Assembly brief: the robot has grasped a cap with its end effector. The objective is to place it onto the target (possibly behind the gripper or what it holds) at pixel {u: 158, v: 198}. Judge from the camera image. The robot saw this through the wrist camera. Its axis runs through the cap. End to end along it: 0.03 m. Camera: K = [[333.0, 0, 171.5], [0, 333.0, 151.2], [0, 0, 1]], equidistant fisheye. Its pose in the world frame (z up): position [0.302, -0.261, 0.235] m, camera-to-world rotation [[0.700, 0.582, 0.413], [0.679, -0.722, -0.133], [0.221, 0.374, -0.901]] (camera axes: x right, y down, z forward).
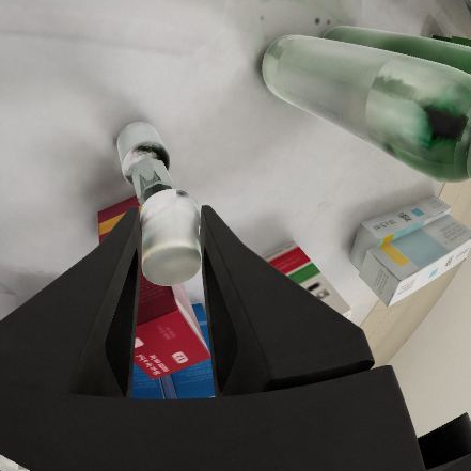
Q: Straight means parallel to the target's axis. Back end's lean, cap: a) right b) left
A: b

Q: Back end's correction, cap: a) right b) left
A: a

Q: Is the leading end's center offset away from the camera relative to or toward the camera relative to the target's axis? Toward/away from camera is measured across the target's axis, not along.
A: Toward

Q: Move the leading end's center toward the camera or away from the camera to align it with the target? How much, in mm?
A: Away, 3.2 mm

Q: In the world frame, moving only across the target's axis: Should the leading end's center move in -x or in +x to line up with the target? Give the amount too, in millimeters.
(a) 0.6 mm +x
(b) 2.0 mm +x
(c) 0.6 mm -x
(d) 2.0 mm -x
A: b

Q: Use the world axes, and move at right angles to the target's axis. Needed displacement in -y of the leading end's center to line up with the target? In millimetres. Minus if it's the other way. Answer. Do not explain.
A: 3.2

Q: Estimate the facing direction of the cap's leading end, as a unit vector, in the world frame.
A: [0.12, 0.15, -0.98]

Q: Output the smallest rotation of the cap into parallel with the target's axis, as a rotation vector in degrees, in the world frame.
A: [-9, 7, 0]

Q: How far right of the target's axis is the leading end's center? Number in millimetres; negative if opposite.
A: 1.8
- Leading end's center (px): (169, 212)
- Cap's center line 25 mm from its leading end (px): (171, 257)
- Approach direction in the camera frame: [-0.22, -0.37, 0.90]
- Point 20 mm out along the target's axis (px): (169, 225)
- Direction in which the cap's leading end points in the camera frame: [-0.03, -0.40, 0.92]
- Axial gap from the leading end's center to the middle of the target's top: 16.8 mm
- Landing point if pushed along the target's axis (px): (160, 190)
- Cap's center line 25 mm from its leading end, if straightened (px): (186, 254)
